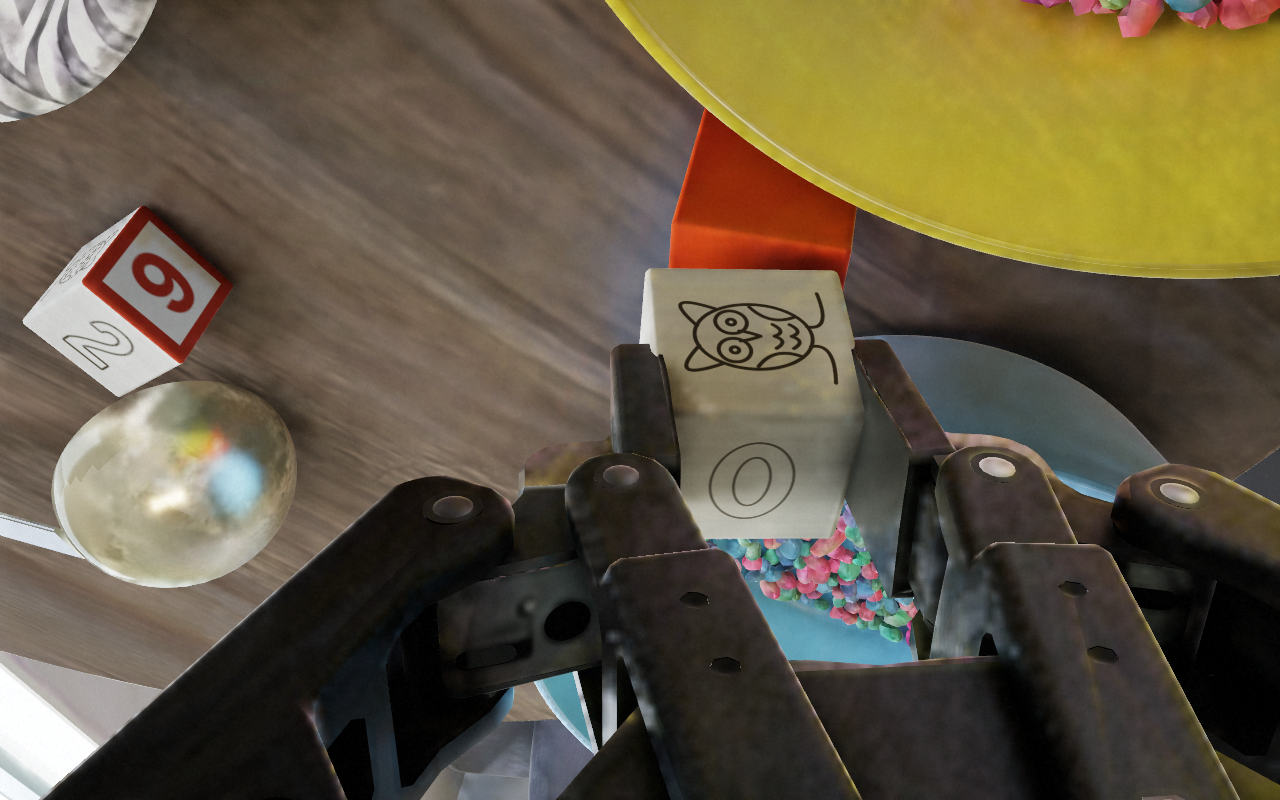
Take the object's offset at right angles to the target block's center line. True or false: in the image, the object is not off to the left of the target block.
False
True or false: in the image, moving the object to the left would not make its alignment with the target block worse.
False
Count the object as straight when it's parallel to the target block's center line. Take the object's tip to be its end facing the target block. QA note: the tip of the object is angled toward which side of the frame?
Left
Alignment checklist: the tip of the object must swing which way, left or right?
right
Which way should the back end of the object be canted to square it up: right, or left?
It should be canted left.
